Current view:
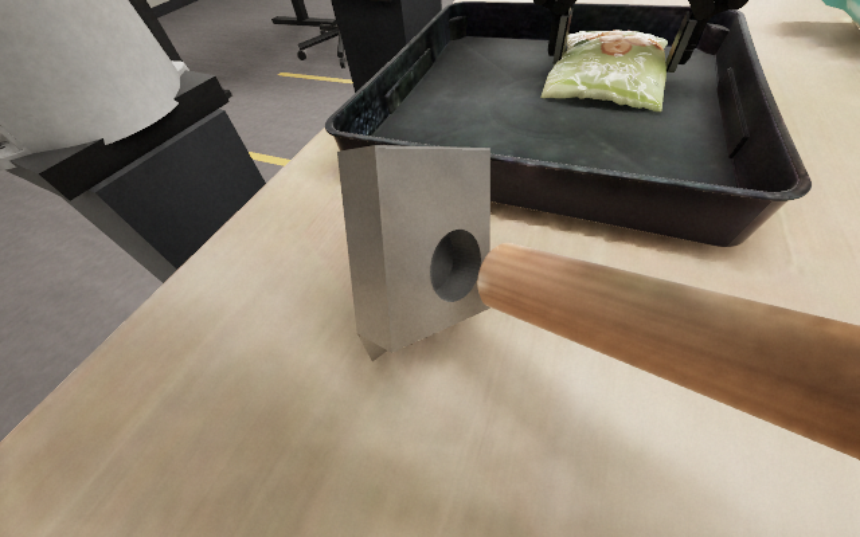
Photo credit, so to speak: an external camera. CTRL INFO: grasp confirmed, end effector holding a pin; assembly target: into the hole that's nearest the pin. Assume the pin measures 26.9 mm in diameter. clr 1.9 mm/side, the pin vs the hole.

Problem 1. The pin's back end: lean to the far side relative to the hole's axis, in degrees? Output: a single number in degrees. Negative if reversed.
1
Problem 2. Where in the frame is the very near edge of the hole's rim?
(431, 260)
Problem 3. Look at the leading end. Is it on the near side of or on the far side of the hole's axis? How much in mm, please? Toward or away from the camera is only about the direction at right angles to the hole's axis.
9 mm to the far side
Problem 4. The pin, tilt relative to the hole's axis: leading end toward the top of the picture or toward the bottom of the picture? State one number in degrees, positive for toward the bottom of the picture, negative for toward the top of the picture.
-5
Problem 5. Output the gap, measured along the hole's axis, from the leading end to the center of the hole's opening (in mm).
14
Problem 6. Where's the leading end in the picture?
(496, 274)
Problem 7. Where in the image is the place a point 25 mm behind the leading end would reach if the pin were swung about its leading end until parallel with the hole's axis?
(554, 286)
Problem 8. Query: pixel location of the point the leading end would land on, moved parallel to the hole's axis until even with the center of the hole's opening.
(470, 268)
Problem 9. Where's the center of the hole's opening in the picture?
(457, 266)
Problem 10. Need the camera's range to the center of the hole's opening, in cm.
14.5 cm
